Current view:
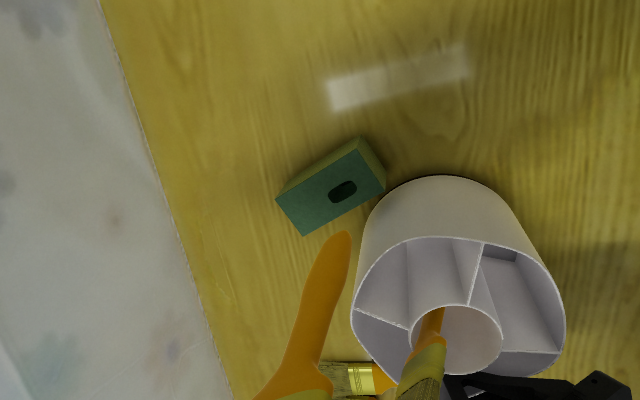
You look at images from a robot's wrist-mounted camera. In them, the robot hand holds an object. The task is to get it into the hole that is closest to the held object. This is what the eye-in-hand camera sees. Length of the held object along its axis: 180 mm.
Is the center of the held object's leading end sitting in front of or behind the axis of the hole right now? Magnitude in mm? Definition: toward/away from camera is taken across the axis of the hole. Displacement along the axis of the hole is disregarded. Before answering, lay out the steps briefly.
Leading end at [339, 235], hole at [342, 192]
Gap along the axis ≈ 58.9 mm
Pushed straight in, it lands at [350, 196]
Its miss has a component of 1.7 px away from the viewer
Scale that way ≈ 1.29 px/mm
Offset = 1.7 / 1.29 = 1.3 mm
Answer: behind, 1.3 mm
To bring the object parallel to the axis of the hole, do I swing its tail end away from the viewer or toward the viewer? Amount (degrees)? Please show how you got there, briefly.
If it were straight, the object would be seen about 29° from end-on
It's seen about 31° from end-on
Its tail end leans 31 - 29 = 2° away from the viewer, so its leading end points toward the viewer
Answer: toward, 2°
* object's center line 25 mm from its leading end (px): [332, 258]
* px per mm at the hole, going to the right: 1.4
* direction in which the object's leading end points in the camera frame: [0.20, -0.42, 0.89]
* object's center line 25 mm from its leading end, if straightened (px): [333, 257]
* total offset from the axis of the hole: 6.8 mm
